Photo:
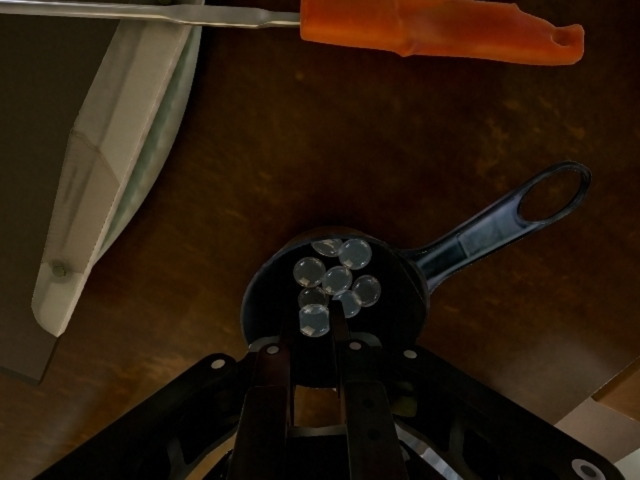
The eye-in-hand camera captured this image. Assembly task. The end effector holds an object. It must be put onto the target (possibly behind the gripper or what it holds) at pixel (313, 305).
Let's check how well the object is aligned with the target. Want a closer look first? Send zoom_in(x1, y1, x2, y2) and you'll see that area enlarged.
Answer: zoom_in(270, 250, 370, 350)
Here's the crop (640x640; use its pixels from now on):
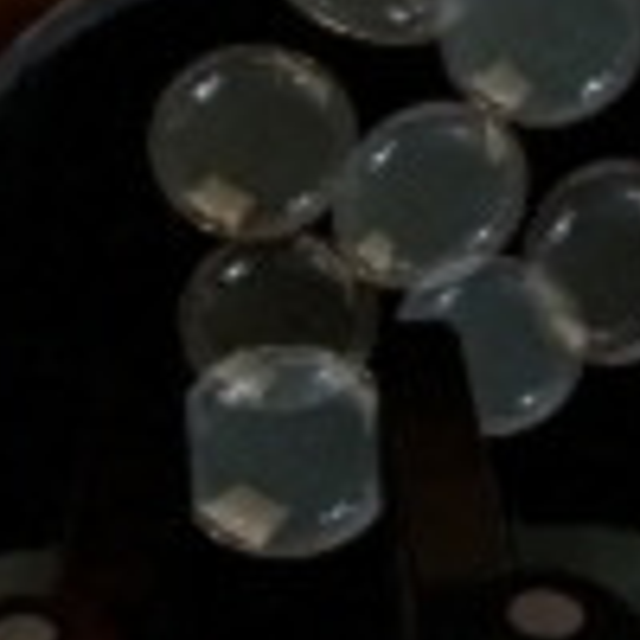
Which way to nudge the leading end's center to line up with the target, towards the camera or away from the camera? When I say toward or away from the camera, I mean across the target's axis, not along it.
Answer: away
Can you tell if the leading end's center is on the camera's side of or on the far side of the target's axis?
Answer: camera's side
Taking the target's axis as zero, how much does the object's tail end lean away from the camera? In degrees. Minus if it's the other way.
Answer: -1
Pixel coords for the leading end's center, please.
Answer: [285, 425]
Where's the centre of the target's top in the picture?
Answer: [280, 355]
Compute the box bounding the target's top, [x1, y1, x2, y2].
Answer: [219, 303, 342, 406]
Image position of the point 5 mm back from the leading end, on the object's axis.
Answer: [286, 463]
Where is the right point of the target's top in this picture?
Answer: [342, 351]
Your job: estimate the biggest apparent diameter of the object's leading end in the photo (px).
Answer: 216 px
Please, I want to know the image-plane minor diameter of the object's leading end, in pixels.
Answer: 179 px
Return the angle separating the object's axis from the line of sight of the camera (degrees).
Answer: 36°
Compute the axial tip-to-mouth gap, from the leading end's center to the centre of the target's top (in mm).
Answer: 16.8 mm
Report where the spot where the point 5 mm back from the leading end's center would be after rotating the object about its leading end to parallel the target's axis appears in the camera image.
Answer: [287, 463]
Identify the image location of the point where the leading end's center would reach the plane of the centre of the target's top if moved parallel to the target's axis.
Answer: [279, 311]
